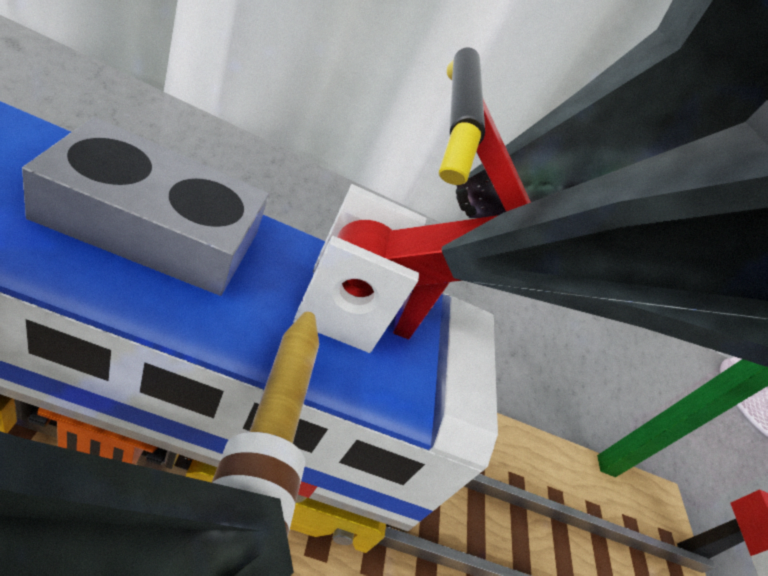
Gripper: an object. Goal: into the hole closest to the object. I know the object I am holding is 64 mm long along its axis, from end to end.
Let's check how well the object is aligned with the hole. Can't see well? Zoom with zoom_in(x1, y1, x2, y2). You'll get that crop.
zoom_in(210, 200, 440, 430)
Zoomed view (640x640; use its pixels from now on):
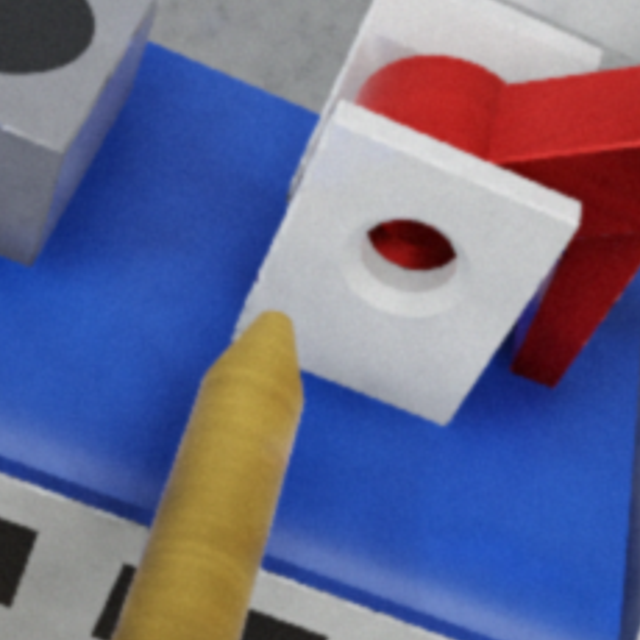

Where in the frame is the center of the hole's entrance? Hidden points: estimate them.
(406, 266)

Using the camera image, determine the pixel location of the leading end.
(274, 324)

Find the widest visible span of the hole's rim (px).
115 px

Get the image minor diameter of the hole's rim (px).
82 px

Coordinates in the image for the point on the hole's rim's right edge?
(462, 283)

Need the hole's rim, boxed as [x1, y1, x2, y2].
[349, 221, 463, 307]

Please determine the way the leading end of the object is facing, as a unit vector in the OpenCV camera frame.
[0.10, -0.63, 0.77]

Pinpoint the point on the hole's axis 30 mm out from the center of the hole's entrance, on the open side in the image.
(327, 551)

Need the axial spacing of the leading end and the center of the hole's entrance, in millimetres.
9 mm

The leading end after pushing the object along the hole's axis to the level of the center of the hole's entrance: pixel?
(302, 247)

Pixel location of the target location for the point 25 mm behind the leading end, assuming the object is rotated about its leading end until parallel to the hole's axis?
(182, 580)

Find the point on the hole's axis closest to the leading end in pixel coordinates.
(384, 344)

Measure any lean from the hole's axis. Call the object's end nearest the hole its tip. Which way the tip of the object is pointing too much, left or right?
It points too much to the left.

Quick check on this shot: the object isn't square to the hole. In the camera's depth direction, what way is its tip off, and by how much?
Away from the camera, 3°

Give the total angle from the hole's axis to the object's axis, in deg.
4°
